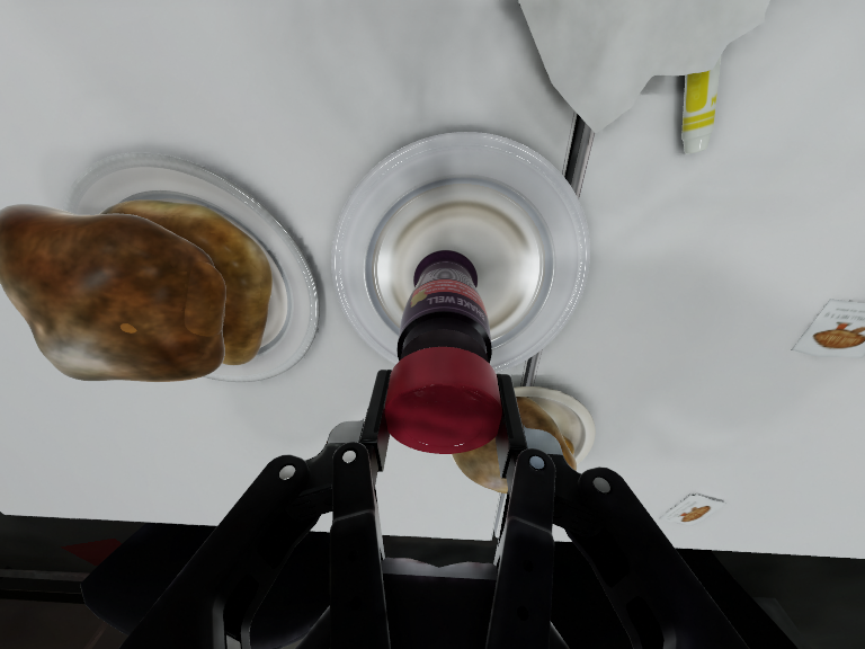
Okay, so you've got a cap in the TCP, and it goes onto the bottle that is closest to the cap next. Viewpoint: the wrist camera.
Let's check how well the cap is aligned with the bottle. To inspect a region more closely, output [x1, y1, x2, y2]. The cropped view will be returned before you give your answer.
[350, 290, 530, 470]
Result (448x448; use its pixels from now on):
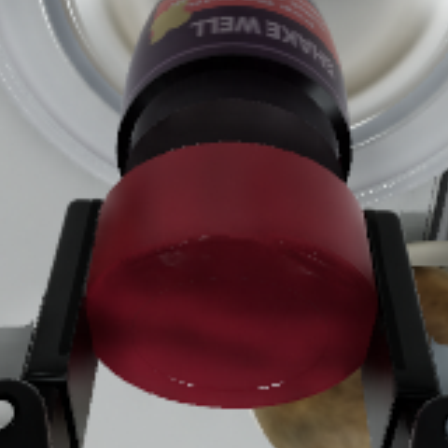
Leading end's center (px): (230, 238)
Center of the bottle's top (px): (232, 194)
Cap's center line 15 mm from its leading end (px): (230, 307)
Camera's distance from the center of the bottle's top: 14.6 cm
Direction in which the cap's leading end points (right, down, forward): [0.03, -0.63, 0.78]
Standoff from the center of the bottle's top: 6.6 mm
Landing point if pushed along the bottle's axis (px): (230, 215)
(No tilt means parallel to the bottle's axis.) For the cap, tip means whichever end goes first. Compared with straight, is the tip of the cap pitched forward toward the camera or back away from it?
The tip is pitched forward toward the camera.
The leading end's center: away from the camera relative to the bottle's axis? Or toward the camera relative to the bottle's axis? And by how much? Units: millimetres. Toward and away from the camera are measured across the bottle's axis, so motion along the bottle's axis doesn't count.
5.1 mm away
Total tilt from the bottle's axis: 9°
